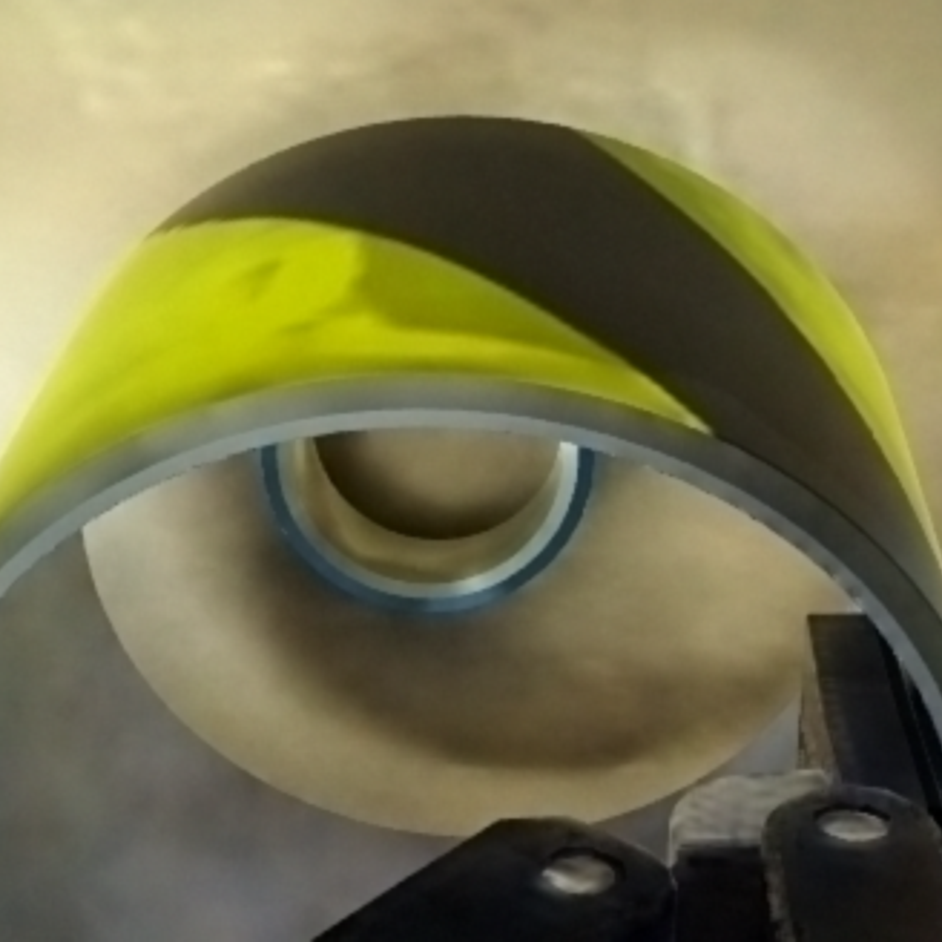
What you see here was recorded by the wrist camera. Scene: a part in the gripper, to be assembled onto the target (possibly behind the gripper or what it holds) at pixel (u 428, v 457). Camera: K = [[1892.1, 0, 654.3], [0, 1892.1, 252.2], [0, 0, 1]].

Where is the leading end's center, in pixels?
(476, 523)

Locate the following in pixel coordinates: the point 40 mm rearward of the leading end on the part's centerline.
(449, 781)

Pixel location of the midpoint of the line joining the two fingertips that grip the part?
(911, 720)

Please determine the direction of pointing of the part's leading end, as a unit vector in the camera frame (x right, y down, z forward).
[-0.03, -0.39, 0.92]

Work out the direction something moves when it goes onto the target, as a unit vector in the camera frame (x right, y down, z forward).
[-0.03, -0.22, 0.98]

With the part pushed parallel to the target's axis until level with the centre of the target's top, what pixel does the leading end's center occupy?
(481, 496)

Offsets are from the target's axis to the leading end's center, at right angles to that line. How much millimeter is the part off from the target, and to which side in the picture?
6 mm to the right

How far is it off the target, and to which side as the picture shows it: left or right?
6 mm to the right

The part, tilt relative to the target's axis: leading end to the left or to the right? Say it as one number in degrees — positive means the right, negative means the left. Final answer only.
-2

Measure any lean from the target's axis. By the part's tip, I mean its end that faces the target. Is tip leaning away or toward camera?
toward

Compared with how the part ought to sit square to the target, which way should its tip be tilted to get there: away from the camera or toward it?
Away from the camera

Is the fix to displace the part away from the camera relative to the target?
No
